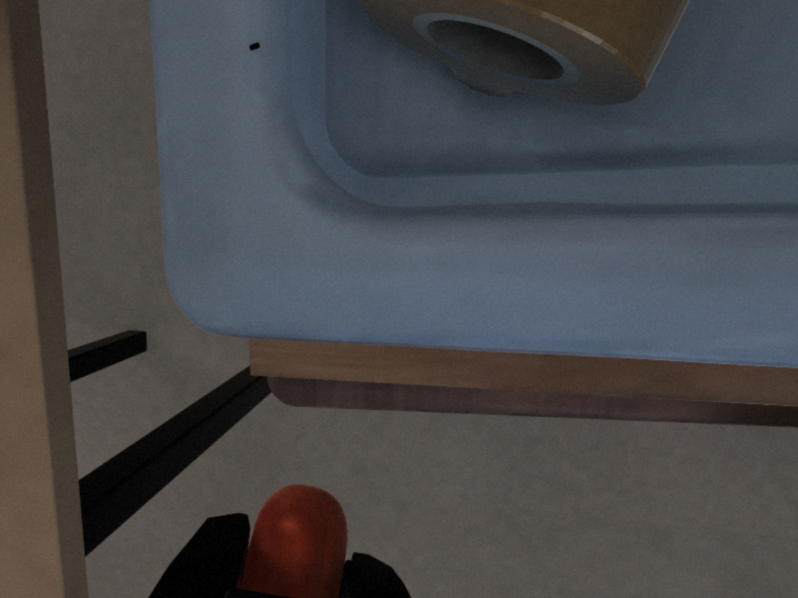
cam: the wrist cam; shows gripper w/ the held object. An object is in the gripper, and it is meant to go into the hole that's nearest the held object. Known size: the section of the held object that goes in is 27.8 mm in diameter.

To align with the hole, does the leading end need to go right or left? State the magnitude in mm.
1.0 mm right

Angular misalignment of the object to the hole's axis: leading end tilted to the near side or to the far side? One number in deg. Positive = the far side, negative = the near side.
22

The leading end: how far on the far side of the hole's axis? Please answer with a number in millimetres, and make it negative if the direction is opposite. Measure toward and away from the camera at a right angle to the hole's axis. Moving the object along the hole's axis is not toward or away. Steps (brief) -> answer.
Leading end at (309, 486), hole at (493, 51)
Gap along the axis ≈ 112.9 mm
Pushed straight in, it lands at (483, 63)
Its miss has a component of 14.9 px to the far side
Scale that way ≈ 1.21 px/mm
Offset = 14.9 / 1.21 = 12.3 mm
Final answer: 12.3

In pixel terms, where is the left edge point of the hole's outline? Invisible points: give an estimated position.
(426, 28)

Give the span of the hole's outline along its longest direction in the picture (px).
144

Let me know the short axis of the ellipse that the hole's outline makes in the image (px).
39

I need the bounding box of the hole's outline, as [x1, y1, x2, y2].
[426, 19, 563, 79]

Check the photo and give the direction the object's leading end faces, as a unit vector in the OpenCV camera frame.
[0.18, -0.98, 0.07]

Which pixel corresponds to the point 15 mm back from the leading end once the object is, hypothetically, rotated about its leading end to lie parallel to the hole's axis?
(292, 528)
